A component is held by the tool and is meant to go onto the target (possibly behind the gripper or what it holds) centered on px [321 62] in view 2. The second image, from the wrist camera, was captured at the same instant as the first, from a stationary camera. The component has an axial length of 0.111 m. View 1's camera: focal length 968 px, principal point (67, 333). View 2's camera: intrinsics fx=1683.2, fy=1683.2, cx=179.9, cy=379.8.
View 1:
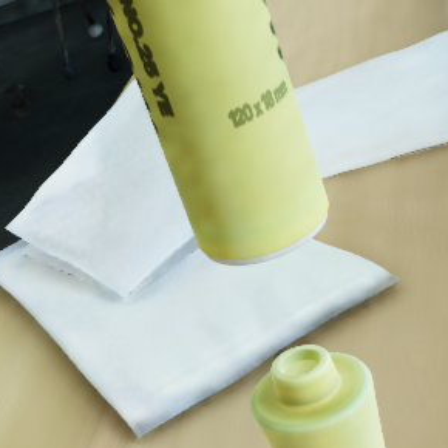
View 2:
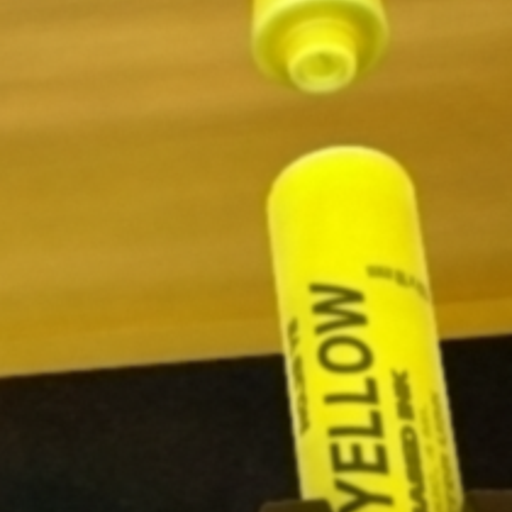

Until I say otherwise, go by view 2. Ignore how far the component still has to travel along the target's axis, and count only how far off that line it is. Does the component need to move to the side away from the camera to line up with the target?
Yes
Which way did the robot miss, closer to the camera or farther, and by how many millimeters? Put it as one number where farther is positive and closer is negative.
-1.7 mm
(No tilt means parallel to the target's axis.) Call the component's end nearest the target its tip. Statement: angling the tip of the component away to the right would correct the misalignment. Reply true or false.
true
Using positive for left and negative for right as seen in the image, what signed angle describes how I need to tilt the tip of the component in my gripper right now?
-2°
